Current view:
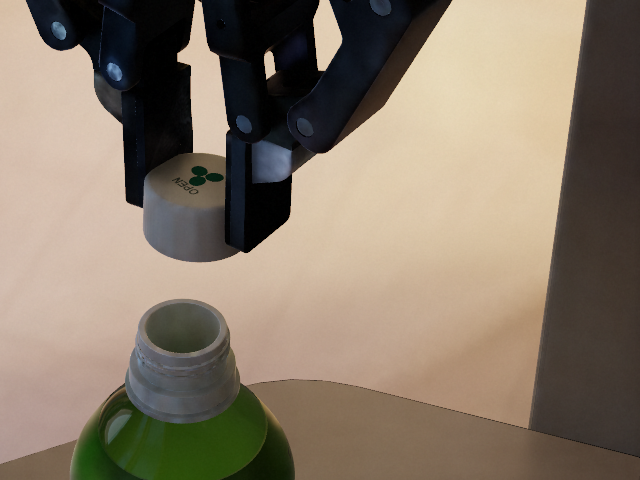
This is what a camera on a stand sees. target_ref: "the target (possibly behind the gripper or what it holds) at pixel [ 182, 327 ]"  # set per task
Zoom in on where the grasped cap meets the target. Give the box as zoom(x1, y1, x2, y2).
zoom(90, 120, 370, 400)
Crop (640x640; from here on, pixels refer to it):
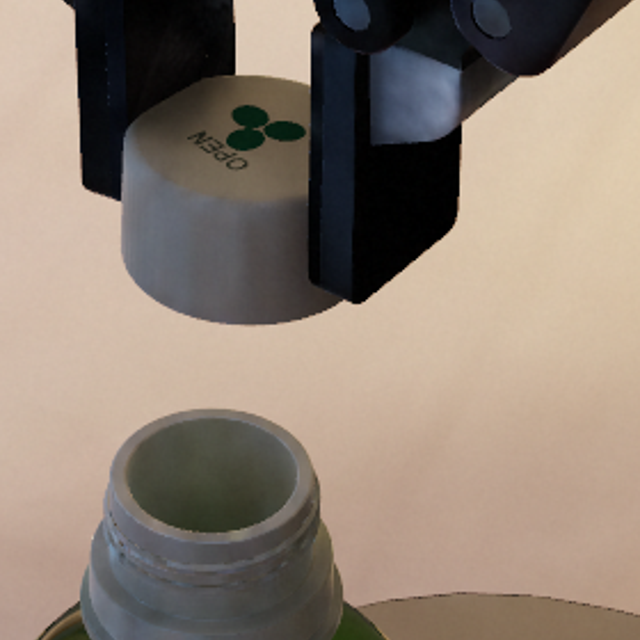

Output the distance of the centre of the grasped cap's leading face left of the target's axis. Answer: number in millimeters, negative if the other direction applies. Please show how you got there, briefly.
Bottom at (246, 258), target at (212, 473)
Gap along the axis ≈ 27.2 mm
Pushed straight on, it lands at (245, 429)
Its miss has a component of 33.2 px right
Scale that way ≈ 8.2 px/mm
Offset = 33.2 / 8.2 = 4.0 mm
Answer: -4.0

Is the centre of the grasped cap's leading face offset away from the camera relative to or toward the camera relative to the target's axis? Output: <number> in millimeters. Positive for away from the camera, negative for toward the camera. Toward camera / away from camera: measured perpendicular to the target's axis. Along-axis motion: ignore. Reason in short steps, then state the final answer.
Bottom at (246, 258), target at (212, 473)
Gap along the axis ≈ 27.2 mm
Pushed straight on, it lands at (245, 429)
Its miss has a component of 44.7 px away from the camera
Scale that way ≈ 5.46 px/mm
Offset = 44.7 / 5.46 = 8.2 mm
Answer: +8.2

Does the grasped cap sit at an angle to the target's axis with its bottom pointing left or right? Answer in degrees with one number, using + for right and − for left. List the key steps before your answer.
Bottom at (246, 258)
10 mm back along its center line: (248, 189)
If it were straight, that would be at (246, 193)
The difference has a component of 1.7 px right
At about 8.47 px/mm, that's 1.7 / 8.47 = 0.2 mm
Its upper end leans asin(0.2 / 10) = 1° that way, so its bottom points left
Answer: -1

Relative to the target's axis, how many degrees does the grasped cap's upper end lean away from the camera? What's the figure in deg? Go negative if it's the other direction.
+5

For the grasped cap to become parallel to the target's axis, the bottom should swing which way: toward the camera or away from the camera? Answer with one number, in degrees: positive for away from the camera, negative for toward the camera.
+5
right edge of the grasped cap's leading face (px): (372, 261)
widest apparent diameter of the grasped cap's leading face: 252 px
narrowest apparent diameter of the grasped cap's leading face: 142 px
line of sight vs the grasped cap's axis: 56°
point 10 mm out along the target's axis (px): (212, 412)
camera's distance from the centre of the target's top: 63.7 cm
